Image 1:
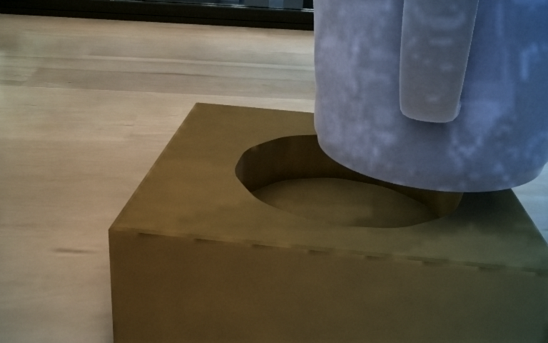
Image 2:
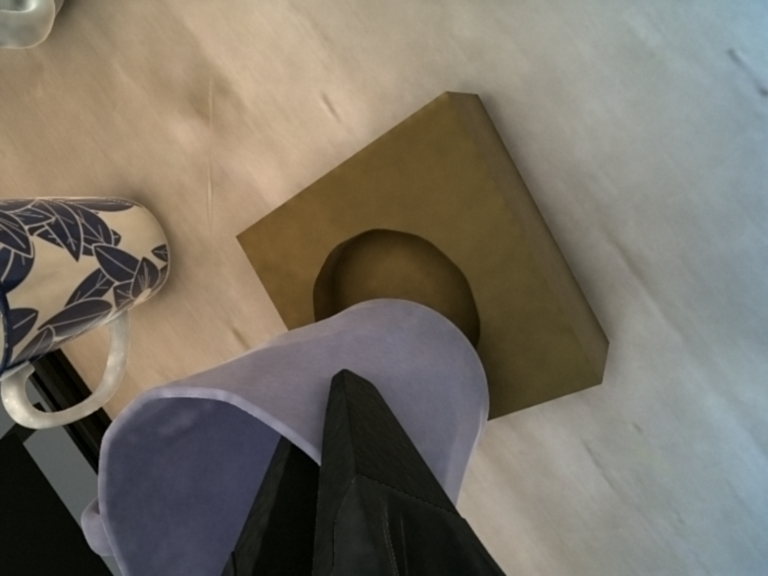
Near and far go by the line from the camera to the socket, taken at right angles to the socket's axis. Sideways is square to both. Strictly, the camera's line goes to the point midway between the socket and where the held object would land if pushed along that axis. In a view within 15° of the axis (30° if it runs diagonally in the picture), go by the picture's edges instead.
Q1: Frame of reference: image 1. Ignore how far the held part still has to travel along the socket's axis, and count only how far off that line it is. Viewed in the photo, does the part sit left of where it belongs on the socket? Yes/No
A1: No
